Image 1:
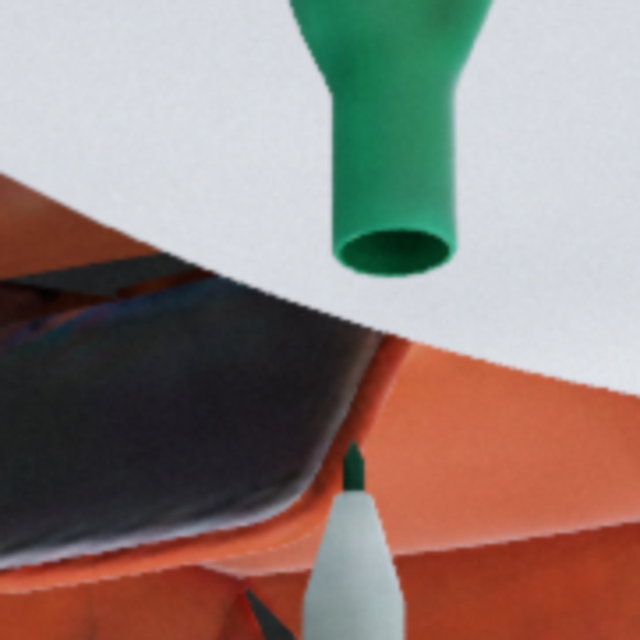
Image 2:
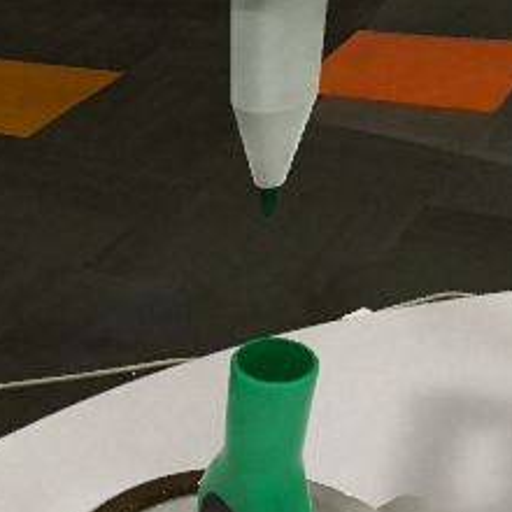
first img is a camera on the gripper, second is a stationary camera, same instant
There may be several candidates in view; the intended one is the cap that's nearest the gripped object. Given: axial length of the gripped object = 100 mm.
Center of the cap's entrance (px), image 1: x=394, y=253
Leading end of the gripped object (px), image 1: x=353, y=437
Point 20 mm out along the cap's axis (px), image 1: x=396, y=472
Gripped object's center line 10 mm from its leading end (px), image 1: x=353, y=553
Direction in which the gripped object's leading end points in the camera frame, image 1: [0.04, -0.98, 0.21]
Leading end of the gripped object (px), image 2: x=267, y=224
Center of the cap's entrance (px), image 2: x=274, y=360
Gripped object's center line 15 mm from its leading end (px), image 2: x=274, y=84
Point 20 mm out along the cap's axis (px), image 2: x=296, y=206
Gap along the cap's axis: 16.8 mm
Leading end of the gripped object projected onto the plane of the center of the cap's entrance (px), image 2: x=253, y=348
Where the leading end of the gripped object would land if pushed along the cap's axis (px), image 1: x=353, y=253
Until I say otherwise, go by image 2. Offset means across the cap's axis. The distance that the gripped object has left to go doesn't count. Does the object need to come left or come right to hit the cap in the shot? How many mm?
Right, 2.8 mm
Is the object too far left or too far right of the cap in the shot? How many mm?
Left, 2.8 mm
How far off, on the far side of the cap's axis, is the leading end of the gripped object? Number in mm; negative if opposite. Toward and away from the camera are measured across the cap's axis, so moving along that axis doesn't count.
2.2
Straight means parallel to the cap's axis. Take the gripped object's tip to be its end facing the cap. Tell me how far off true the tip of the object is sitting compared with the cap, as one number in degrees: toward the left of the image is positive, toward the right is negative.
-3.1°
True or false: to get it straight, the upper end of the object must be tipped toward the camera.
False
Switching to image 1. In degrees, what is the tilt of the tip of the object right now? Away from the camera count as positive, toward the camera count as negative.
-4.8°
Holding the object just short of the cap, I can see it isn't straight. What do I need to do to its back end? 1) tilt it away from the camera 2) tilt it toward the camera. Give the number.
2
